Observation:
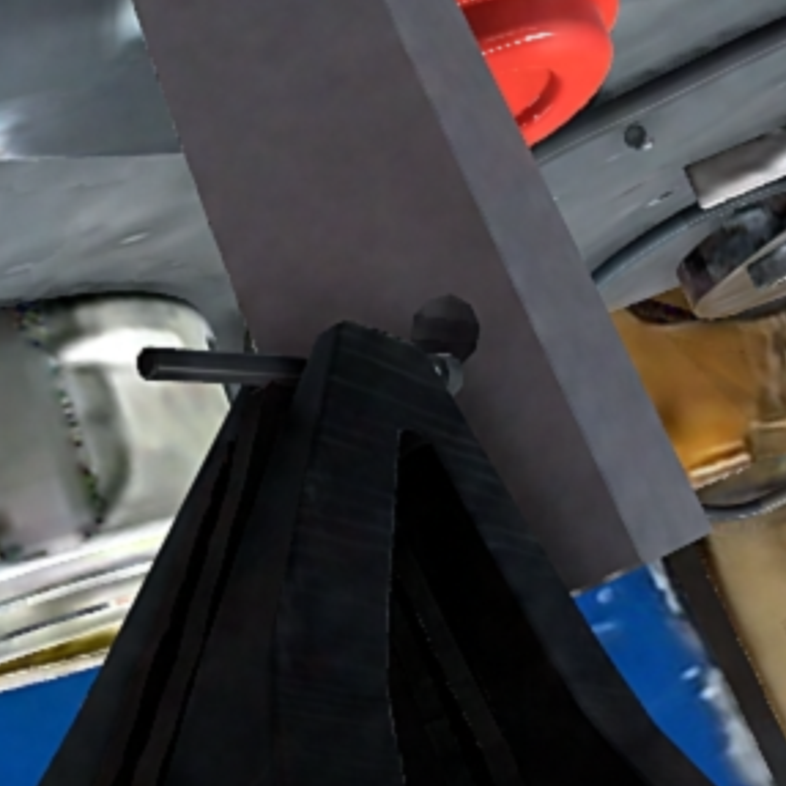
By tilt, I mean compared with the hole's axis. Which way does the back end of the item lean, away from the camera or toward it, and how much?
Away from the camera, 12 degrees.
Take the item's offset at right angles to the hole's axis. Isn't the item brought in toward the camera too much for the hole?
Yes
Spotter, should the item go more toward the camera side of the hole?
No
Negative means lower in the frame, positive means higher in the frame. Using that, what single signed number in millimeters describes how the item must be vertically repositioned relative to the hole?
+4.2 mm
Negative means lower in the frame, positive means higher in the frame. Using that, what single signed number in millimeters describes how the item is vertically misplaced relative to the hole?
-4.2 mm
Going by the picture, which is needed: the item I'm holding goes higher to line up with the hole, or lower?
higher
